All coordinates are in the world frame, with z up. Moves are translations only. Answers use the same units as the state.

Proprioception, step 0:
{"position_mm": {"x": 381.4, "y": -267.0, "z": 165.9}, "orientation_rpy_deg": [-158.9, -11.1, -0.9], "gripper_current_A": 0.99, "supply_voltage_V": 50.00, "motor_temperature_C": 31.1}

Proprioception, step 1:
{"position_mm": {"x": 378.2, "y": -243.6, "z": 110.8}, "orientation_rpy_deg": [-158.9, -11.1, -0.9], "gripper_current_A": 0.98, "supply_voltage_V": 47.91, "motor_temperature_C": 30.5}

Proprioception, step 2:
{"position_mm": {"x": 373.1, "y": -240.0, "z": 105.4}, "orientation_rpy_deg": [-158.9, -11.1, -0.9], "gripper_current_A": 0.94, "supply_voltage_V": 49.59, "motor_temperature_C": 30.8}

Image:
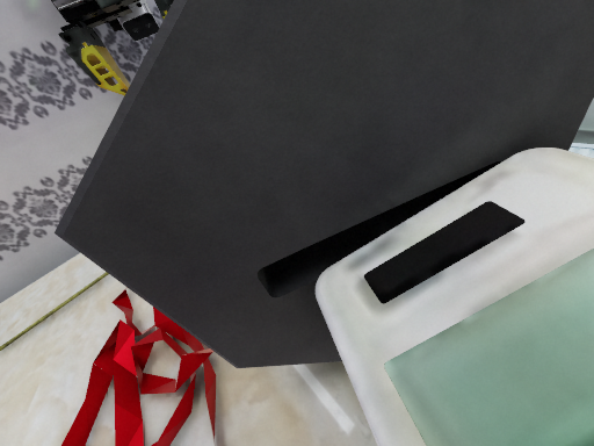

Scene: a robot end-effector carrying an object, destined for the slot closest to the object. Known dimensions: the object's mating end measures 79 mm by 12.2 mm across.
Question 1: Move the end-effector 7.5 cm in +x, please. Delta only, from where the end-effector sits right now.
{"x": 75.0, "y": 0.0, "z": 0.0}
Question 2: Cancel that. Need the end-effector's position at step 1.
{"x": 378.2, "y": -243.6, "z": 110.8}
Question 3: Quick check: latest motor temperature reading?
30.8 C
